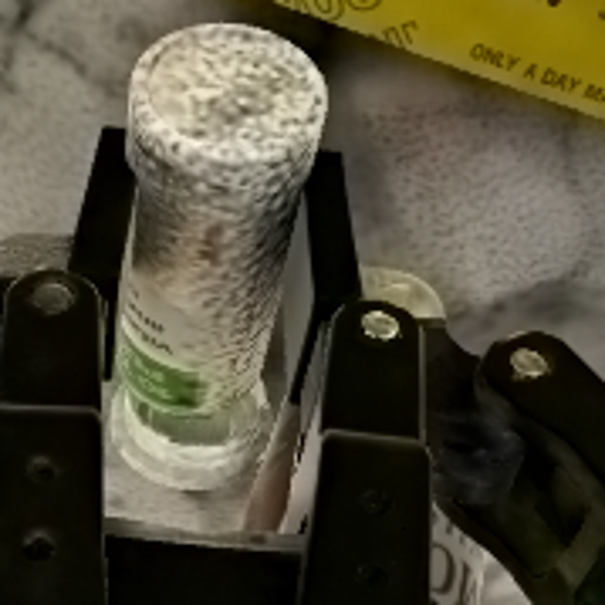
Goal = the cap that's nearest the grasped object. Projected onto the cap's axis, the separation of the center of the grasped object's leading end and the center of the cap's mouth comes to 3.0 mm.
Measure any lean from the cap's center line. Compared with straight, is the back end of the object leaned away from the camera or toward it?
Toward the camera
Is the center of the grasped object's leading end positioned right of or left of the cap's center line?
left
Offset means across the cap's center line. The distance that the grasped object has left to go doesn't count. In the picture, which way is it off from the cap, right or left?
left
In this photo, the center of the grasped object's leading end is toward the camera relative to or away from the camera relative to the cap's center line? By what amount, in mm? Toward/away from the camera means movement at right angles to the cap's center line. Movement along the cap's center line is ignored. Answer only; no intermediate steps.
away, 3 mm
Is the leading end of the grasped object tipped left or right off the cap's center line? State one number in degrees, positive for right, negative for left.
0
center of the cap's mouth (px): [197, 391]
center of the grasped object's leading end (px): [186, 371]
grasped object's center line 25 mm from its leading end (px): [196, 306]
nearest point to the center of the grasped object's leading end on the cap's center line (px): [198, 382]
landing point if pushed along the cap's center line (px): [185, 380]
